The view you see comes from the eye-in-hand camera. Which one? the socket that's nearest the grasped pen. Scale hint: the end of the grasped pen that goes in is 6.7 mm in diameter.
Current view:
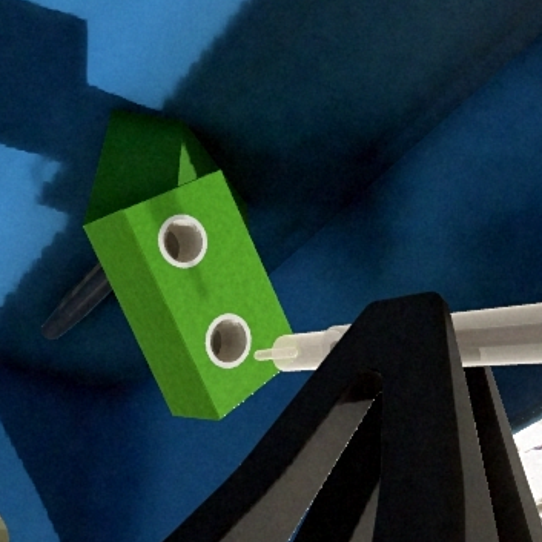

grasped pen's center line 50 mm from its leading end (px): [467, 338]
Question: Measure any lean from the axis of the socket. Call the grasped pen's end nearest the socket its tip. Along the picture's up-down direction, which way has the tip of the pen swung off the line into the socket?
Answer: Downward
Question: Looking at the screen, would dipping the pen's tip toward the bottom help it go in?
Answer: No
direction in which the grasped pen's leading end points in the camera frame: [-0.75, 0.23, 0.62]
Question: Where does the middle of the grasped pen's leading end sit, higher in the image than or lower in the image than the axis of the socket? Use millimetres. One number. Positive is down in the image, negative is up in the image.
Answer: 3.3
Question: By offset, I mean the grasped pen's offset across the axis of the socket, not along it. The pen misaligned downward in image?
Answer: Yes
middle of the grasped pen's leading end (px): [255, 355]
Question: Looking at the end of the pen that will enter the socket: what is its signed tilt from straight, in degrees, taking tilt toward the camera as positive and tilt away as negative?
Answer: 4°
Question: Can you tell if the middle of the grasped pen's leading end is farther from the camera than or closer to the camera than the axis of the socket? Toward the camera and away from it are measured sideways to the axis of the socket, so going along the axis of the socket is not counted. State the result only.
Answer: farther
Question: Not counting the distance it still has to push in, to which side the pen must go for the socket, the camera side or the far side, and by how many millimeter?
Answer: To the camera side, 1.5 mm.
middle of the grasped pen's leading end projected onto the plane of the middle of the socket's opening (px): [234, 356]
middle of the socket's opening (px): [229, 340]
